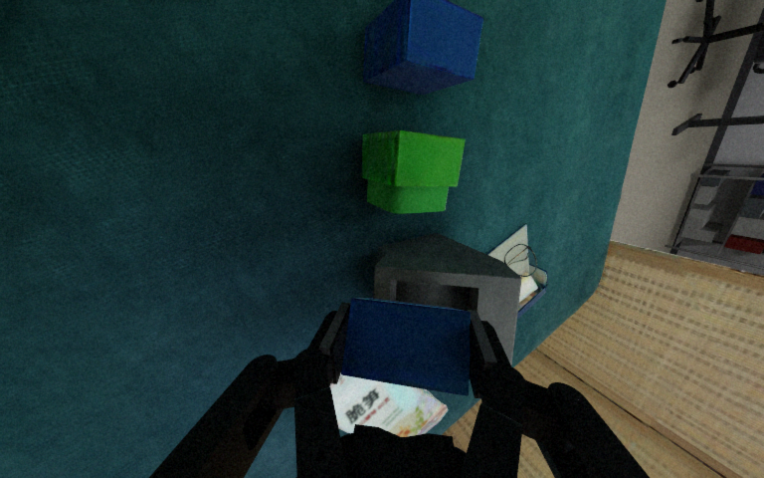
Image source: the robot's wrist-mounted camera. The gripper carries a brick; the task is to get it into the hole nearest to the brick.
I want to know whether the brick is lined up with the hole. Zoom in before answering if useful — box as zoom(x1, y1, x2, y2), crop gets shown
zoom(290, 230, 510, 450)
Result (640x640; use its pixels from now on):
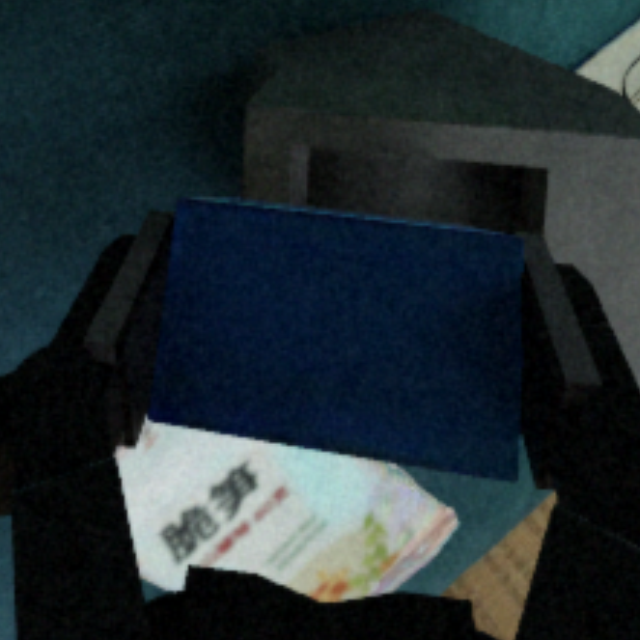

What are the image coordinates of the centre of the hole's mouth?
[410, 231]

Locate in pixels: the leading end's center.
[333, 284]

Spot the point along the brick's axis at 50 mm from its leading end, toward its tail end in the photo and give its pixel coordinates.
[332, 315]

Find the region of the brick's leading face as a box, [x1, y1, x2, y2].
[206, 196, 460, 381]

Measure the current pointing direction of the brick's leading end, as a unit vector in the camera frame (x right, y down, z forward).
[0.10, 0.24, 0.97]

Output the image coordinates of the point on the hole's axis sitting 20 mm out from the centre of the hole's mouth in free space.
[409, 266]

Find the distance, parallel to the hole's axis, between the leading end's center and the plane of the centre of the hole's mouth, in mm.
14.0 mm

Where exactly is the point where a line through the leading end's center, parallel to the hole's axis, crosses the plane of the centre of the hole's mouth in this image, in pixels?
[339, 259]

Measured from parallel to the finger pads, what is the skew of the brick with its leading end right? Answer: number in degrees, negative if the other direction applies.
0

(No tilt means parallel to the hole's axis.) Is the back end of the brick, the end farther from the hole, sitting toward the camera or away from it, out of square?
Toward the camera

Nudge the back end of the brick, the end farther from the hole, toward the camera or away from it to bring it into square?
Away from it

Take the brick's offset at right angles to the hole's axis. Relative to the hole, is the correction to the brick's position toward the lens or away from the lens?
Toward the lens

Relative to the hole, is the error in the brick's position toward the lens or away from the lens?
Away from the lens

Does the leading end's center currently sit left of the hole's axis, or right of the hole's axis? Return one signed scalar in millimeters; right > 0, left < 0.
-18.1

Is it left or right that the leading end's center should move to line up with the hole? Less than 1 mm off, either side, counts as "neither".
right

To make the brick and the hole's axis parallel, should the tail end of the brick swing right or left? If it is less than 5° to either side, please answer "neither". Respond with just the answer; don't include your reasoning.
neither

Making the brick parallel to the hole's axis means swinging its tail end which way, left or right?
left

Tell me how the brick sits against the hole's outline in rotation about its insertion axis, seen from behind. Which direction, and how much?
Clockwise, 2 degrees

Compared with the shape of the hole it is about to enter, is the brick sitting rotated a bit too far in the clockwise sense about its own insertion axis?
Yes
